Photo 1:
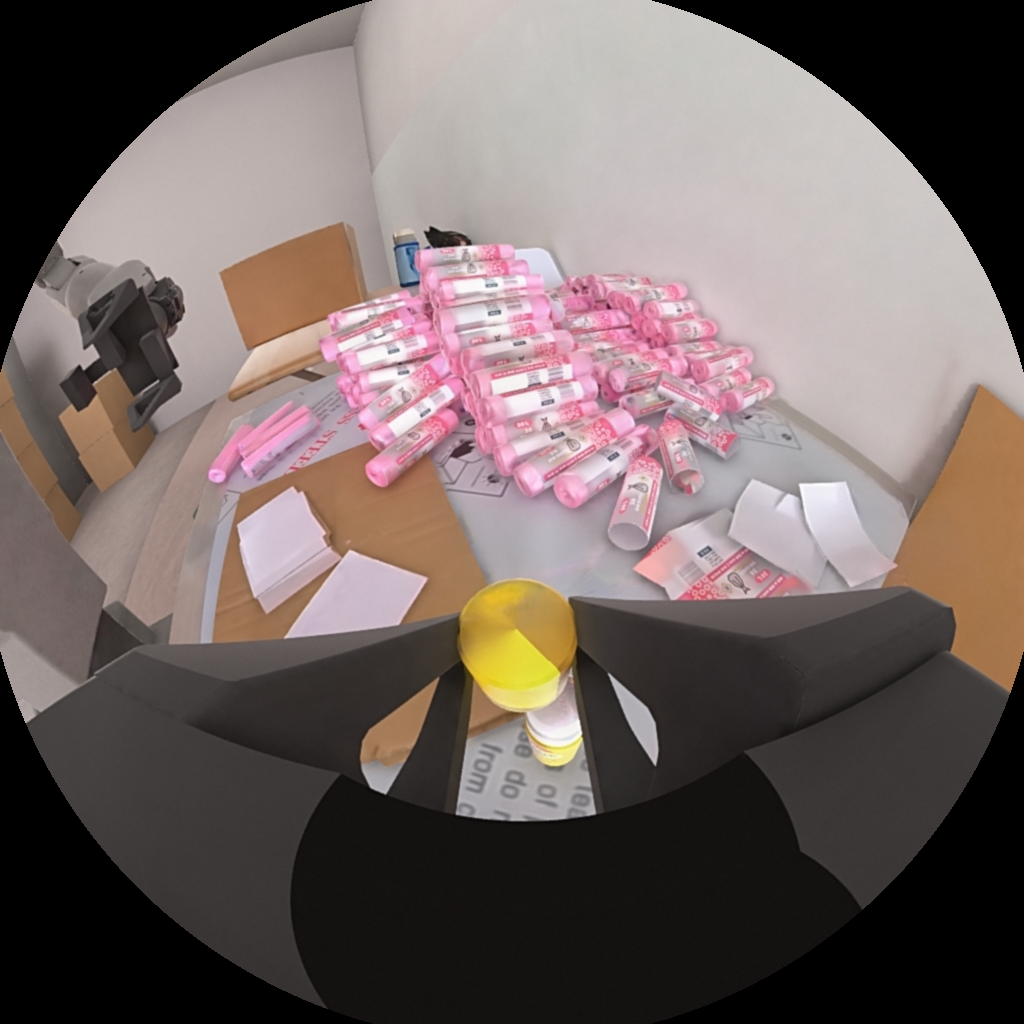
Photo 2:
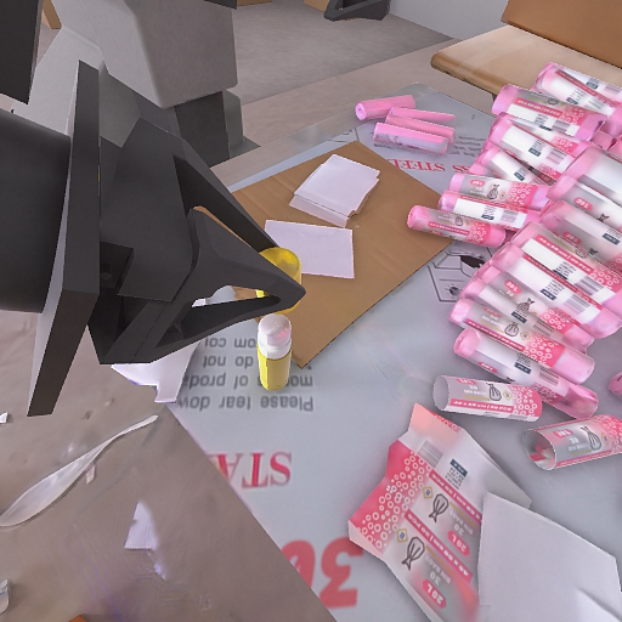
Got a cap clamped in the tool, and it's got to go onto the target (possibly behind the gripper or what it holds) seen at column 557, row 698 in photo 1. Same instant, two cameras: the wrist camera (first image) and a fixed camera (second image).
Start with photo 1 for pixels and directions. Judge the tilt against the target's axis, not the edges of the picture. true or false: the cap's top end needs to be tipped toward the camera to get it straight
false
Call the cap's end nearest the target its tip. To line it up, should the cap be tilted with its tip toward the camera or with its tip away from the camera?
Tilt it 5° with its tip toward the camera.
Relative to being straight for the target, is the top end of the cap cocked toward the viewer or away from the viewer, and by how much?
Toward the viewer, 5°
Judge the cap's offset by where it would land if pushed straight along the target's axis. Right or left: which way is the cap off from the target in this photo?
It's off to the left.
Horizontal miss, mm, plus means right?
-9.3 mm
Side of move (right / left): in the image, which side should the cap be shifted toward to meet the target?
Right
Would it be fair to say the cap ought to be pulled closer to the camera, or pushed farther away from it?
pulled
